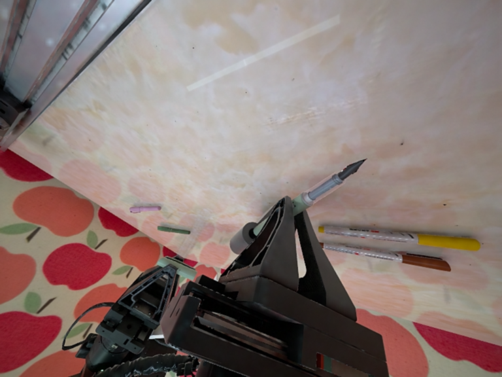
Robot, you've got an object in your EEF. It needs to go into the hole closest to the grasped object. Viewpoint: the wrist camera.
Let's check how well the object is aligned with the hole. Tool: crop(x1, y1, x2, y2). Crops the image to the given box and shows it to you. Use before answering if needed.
crop(200, 170, 300, 270)
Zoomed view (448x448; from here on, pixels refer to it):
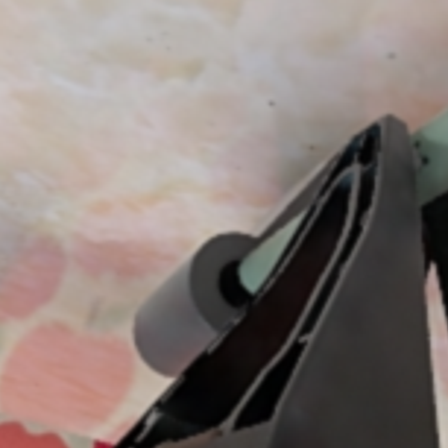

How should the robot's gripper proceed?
Swing the object's rear end 6° left and 3° toward the bottom of the picture, pivoting on its leading end. Move the object 3 mm left and 2 mm toward the bottom of the picture. Then push it straight in.
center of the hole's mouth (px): [241, 284]
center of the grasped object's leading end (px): [254, 276]
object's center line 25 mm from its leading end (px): [307, 241]
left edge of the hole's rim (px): [217, 282]
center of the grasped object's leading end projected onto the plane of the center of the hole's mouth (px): [251, 278]
